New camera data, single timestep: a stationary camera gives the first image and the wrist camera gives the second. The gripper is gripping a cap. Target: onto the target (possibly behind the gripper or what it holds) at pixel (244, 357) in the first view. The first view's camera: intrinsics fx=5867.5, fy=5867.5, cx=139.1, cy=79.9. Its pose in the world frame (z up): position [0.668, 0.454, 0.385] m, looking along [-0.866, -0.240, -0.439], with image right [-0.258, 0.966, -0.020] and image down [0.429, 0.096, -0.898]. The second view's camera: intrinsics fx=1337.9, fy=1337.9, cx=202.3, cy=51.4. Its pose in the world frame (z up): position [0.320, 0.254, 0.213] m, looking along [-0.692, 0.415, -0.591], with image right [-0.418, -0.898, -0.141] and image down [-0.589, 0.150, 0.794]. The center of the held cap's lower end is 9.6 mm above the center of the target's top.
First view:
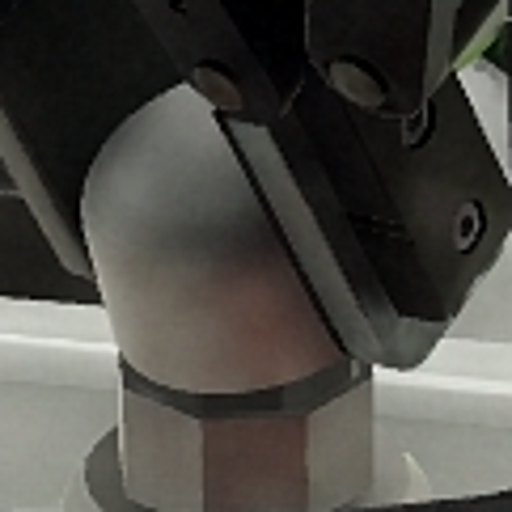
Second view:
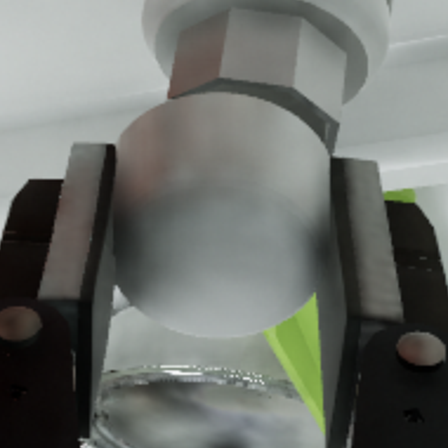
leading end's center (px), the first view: (268, 279)
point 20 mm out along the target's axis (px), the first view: (241, 175)
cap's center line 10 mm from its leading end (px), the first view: (238, 203)
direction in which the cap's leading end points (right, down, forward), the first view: [0.30, 0.76, 0.58]
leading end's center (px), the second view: (219, 185)
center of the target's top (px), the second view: (250, 131)
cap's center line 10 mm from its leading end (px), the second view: (217, 234)
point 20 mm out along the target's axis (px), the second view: (232, 254)
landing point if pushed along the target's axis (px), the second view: (228, 128)
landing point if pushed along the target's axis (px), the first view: (269, 366)
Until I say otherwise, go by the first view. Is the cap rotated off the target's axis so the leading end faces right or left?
right
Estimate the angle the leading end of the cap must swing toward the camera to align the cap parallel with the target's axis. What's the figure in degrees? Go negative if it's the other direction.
11.6
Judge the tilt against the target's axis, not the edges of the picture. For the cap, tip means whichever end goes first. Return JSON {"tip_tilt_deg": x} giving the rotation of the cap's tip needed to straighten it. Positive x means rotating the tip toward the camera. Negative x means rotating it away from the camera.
{"tip_tilt_deg": 11.6}
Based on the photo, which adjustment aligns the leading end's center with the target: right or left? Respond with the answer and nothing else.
left
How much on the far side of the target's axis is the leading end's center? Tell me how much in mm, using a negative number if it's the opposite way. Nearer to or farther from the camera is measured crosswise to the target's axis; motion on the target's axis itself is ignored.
-2.0
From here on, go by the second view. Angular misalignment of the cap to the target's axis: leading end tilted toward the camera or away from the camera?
away
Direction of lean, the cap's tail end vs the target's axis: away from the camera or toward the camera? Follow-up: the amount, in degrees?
toward, 19.4 degrees
